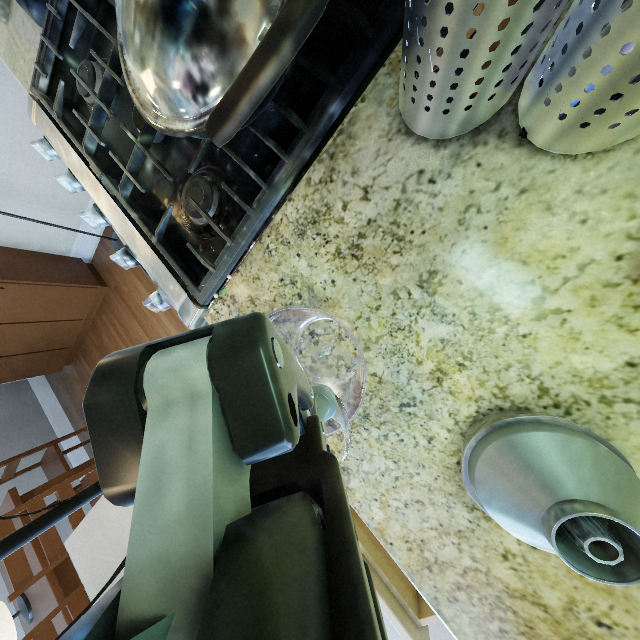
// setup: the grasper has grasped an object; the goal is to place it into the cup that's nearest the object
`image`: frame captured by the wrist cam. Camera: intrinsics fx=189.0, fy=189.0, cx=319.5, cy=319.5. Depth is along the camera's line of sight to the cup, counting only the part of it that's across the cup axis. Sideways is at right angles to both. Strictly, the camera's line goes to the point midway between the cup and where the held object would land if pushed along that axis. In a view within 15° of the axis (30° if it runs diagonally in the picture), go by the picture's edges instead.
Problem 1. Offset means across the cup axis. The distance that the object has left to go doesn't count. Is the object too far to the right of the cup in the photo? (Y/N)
Y
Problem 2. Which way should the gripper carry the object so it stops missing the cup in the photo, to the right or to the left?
It should carry it to the left.
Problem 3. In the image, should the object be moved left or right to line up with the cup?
Left
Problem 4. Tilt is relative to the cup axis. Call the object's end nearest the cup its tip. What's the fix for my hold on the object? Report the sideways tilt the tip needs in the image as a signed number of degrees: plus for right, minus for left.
4°
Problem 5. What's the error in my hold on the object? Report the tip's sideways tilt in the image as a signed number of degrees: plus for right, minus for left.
-4°
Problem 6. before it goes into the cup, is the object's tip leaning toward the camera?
no
